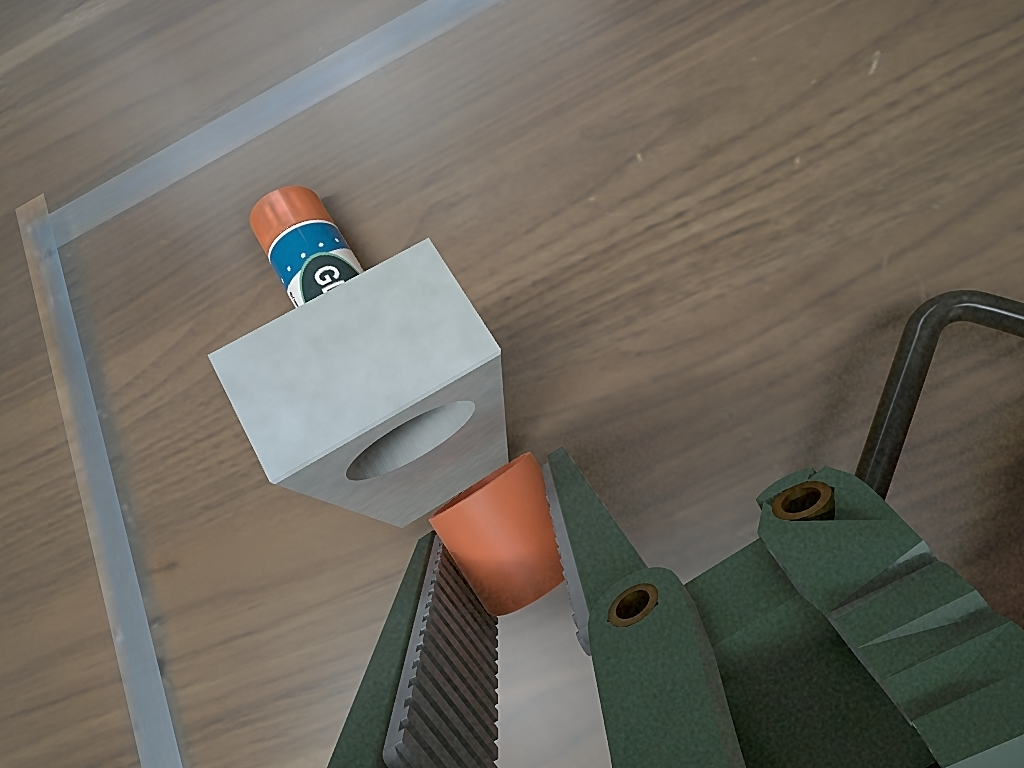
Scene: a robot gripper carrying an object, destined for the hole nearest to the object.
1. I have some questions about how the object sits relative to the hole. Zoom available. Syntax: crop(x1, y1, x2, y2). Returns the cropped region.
crop(250, 360, 550, 660)
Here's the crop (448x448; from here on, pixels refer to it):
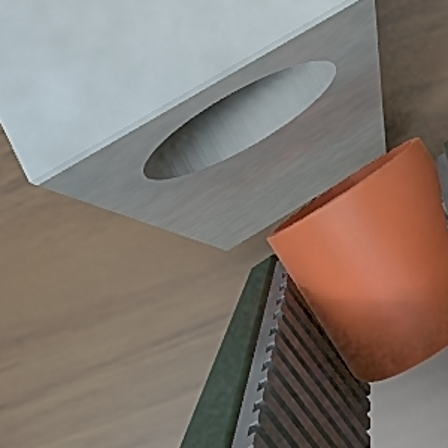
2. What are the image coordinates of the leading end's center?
(342, 186)
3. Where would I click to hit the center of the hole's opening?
(243, 121)
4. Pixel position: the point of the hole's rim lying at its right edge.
(336, 67)
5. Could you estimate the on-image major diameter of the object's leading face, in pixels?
183 px
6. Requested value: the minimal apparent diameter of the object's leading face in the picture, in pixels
11 px
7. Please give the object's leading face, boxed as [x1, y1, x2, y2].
[265, 136, 418, 237]
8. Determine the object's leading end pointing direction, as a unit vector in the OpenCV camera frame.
[-0.54, -0.84, 0.05]
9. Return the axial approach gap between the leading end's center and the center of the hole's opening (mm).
10.9 mm
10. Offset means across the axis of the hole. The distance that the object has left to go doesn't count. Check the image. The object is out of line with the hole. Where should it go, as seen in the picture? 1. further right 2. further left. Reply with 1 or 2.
2
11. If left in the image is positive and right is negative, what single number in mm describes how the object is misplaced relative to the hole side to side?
-7.4 mm
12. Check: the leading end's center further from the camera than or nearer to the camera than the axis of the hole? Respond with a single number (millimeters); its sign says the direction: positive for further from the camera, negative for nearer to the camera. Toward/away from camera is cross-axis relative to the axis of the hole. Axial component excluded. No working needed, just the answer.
21.1
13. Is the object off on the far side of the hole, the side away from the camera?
Yes
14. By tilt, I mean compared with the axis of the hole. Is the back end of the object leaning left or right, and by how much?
Right, 2°
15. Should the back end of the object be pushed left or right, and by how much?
Left, 2°
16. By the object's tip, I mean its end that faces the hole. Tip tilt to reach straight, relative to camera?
12° away from the camera.
